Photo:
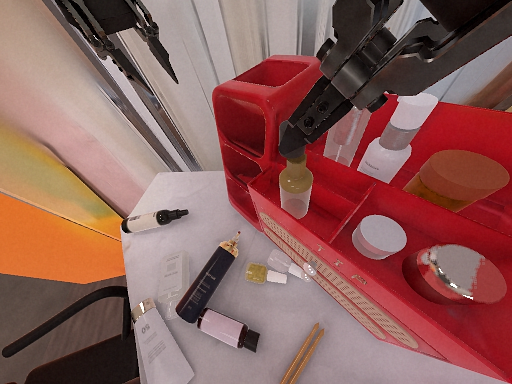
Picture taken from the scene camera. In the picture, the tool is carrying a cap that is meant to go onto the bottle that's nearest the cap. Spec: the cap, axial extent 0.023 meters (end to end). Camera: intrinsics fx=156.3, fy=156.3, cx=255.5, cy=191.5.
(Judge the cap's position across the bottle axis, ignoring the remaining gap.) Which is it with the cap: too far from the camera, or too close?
Too far from the camera, 3.0 mm.
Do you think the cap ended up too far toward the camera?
No
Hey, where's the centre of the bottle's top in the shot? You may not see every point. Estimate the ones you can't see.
(296, 157)
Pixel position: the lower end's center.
(291, 151)
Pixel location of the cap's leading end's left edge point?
(278, 150)
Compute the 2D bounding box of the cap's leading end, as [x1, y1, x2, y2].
[278, 143, 304, 159]
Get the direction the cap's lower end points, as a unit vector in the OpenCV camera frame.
[0.10, 0.63, 0.77]
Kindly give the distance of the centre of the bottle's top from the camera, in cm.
14.3 cm
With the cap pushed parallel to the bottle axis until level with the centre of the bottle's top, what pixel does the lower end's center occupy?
(291, 155)
